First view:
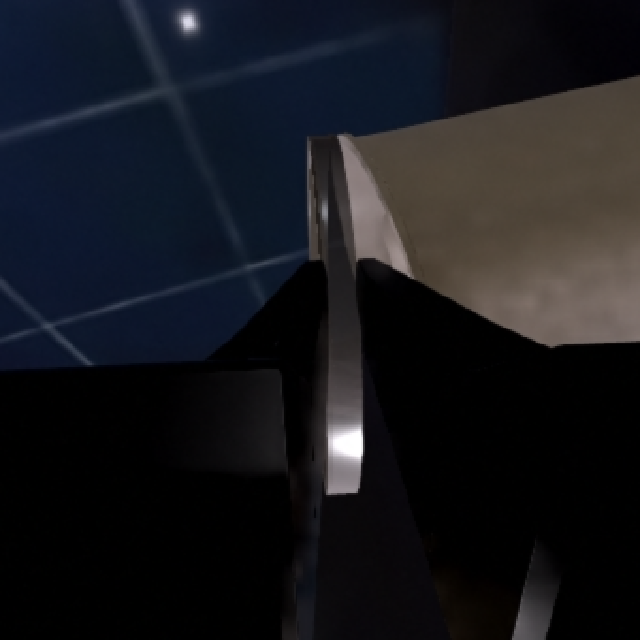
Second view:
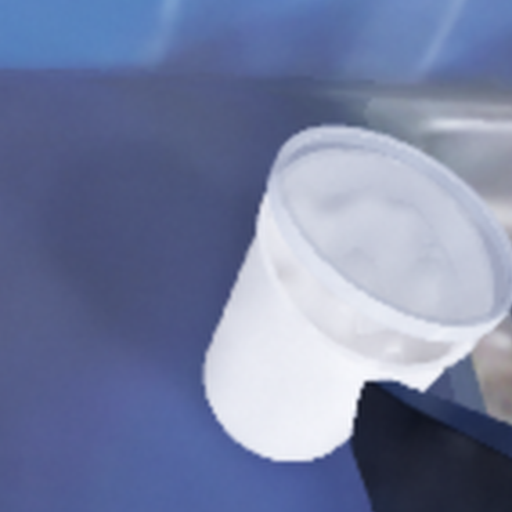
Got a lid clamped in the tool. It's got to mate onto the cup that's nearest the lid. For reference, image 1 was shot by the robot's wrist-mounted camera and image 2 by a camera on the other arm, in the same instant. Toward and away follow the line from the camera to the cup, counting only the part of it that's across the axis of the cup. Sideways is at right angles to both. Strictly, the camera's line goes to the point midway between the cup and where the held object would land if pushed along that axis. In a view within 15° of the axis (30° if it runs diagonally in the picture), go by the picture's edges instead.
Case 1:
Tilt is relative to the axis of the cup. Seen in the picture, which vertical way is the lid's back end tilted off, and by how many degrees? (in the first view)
Up, 14°
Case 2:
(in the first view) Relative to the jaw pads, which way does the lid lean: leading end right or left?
Right
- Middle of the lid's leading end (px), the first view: (339, 306)
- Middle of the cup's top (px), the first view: (380, 296)
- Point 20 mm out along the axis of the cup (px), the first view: (324, 312)
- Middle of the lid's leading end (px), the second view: (394, 231)
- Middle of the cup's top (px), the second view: (381, 252)
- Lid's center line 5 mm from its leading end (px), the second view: (399, 222)
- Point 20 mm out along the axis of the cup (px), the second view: (401, 225)
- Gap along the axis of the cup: 14.1 mm
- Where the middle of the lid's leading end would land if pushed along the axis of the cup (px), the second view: (381, 250)
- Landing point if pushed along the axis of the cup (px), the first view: (379, 294)
